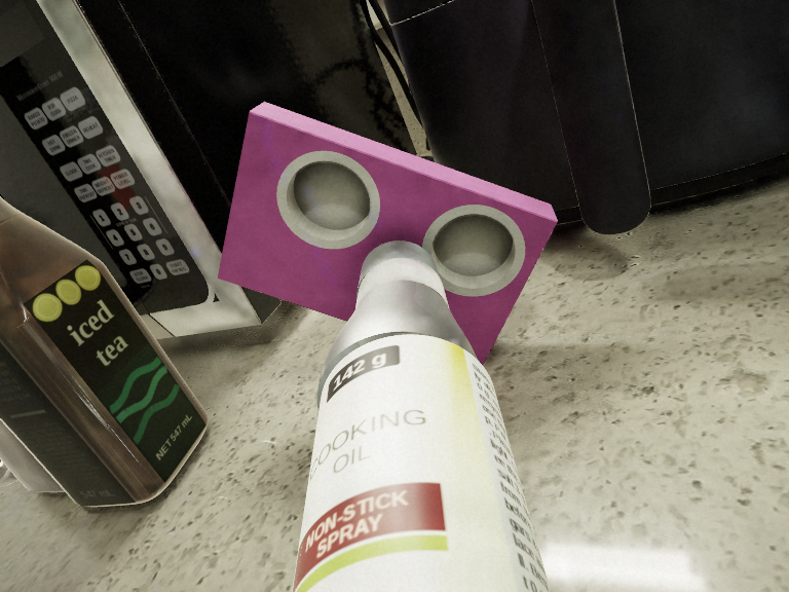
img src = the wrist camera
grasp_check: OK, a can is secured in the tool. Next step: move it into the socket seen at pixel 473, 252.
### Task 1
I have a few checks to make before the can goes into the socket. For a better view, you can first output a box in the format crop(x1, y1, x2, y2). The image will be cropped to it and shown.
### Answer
crop(240, 210, 590, 560)
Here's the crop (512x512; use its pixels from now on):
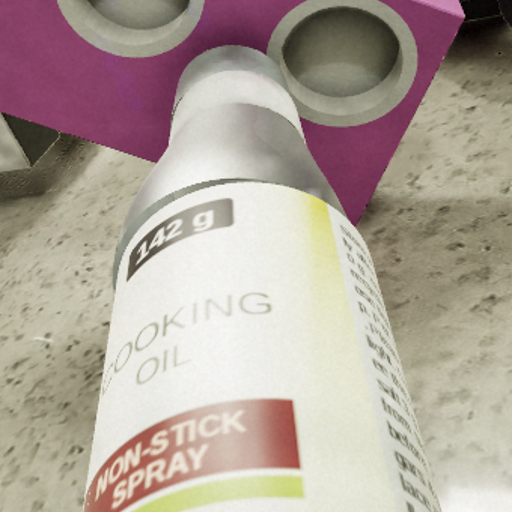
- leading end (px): [232, 93]
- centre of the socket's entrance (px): [341, 62]
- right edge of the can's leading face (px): [287, 94]
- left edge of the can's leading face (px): [176, 92]
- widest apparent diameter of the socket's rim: 123 px
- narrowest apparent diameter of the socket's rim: 108 px
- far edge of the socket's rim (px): [335, 115]
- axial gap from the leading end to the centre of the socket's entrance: 9.4 mm
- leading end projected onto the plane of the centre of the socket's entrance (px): [235, 79]
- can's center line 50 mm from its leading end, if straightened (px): [214, 184]
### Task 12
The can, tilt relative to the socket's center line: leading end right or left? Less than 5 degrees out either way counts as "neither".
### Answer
left
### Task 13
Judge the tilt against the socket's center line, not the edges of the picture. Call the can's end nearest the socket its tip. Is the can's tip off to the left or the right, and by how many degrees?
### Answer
The left, 6.6°
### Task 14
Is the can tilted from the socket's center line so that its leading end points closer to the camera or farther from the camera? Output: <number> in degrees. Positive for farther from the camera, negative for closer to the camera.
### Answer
0.7
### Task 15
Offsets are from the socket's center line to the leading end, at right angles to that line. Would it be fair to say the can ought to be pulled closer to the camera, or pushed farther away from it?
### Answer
pulled
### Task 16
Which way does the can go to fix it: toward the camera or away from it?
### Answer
Toward the camera, 8.3 mm.
